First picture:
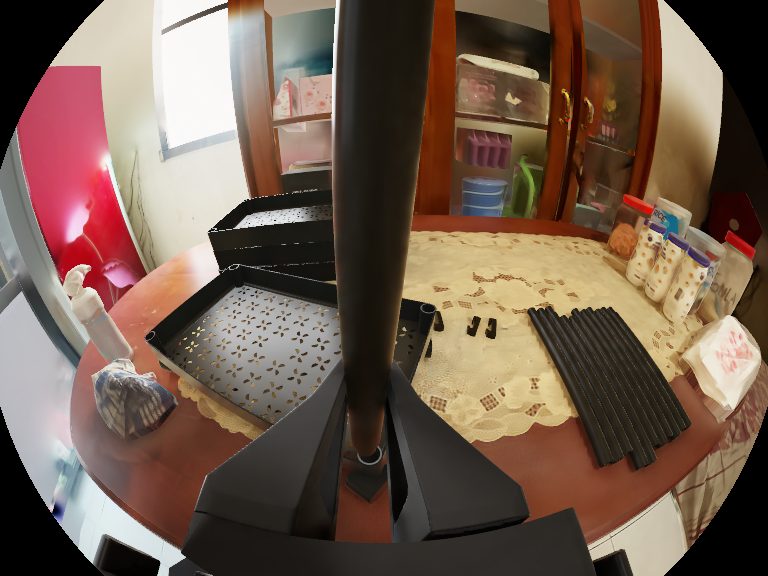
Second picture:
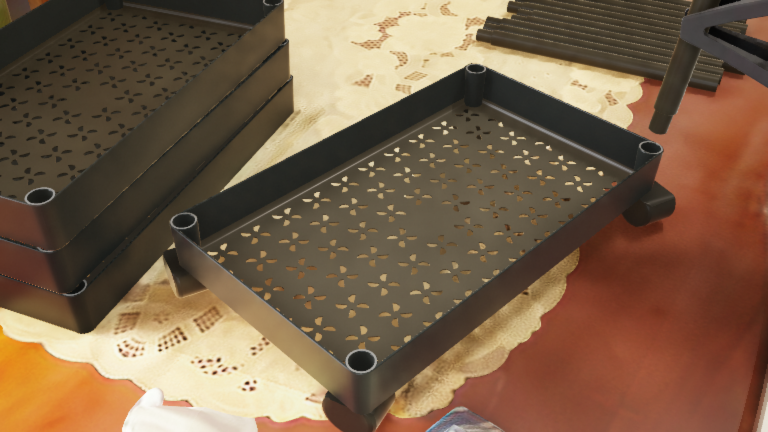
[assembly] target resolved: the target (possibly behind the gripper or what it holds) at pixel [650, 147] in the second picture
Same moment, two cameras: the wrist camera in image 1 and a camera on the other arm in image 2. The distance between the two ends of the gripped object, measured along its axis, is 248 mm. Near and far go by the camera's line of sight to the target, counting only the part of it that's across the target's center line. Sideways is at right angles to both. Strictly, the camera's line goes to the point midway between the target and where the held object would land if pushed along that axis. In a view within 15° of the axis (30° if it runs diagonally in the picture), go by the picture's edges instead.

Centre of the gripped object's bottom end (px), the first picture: [365, 446]
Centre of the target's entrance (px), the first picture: [369, 453]
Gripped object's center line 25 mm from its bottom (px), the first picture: [365, 434]
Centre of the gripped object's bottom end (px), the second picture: [657, 130]
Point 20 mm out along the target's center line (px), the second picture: [656, 124]
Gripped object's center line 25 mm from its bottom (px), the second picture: [668, 100]
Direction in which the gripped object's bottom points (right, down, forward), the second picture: [-0.12, 0.79, 0.60]
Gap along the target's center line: 17 mm
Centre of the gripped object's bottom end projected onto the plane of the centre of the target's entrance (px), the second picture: [652, 149]
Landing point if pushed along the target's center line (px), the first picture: [367, 455]
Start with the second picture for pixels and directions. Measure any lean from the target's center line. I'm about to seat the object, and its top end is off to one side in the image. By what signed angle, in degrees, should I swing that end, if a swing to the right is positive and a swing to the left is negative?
-6°
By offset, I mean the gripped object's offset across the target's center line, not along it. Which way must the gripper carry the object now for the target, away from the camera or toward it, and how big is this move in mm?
Away from the camera, 2 mm.
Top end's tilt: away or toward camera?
away
